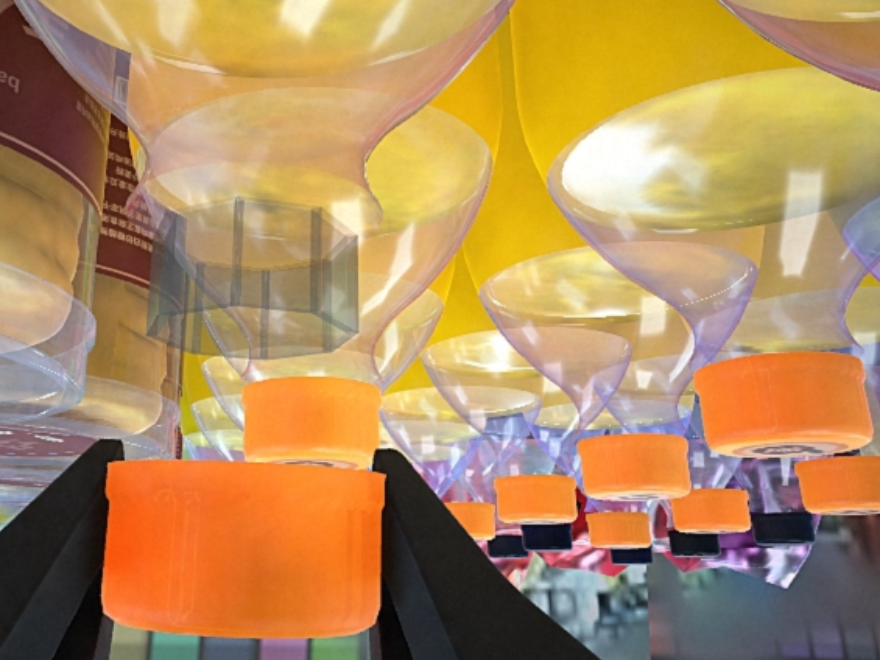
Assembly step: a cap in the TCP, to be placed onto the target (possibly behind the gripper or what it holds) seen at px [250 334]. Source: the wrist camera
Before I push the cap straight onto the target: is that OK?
Not yet. Swing the cap's tail end 4 degrees to the near side, pivoting on its leading end. Shift the cap 2 mm to the far side. Then slide it straight on.
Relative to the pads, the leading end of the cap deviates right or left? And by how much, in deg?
0 degrees
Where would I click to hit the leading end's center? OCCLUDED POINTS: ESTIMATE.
[247, 470]
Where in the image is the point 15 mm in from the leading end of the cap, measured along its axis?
[240, 612]
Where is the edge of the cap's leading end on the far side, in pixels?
[247, 477]
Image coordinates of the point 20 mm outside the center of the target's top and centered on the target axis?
[245, 503]
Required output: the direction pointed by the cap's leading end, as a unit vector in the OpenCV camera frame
[0.04, -0.95, 0.30]
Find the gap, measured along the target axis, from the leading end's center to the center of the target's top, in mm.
17 mm
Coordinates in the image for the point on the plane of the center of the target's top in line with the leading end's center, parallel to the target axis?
[251, 329]
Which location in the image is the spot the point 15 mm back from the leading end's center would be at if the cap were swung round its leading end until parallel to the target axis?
[243, 613]
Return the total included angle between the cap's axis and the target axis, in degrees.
4 degrees
